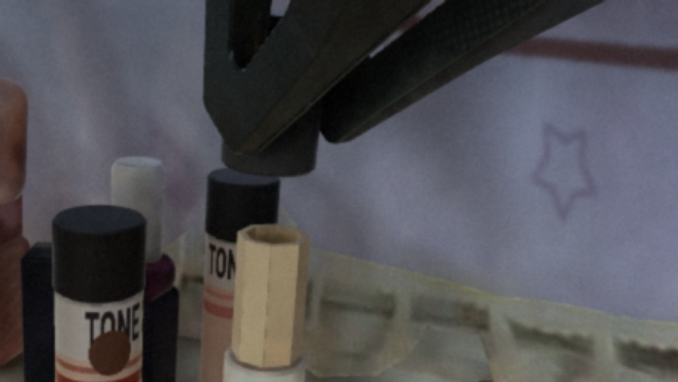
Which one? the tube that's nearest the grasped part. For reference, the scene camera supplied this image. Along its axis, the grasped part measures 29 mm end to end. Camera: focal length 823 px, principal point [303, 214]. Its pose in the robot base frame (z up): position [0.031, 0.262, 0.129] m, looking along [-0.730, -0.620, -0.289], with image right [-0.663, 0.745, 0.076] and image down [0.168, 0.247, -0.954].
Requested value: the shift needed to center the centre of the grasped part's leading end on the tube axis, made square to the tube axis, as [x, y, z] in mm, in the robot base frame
[0.8, 3.5, 0.0]
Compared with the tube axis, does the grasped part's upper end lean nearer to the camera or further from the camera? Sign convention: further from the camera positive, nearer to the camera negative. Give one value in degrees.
0
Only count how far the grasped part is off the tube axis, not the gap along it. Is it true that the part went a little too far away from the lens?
Yes
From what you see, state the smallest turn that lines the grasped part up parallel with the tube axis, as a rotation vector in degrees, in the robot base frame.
[1, 1, 0]
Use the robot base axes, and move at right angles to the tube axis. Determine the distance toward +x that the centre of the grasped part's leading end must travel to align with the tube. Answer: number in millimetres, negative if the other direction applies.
0.8
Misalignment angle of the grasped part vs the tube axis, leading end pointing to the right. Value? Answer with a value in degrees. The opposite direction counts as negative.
-1
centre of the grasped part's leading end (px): [268, 165]
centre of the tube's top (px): [273, 234]
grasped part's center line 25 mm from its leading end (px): [278, 35]
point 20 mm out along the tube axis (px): [280, 134]
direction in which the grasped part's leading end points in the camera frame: [-0.09, 0.95, 0.29]
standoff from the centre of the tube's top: 13.0 mm
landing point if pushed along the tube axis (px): [263, 229]
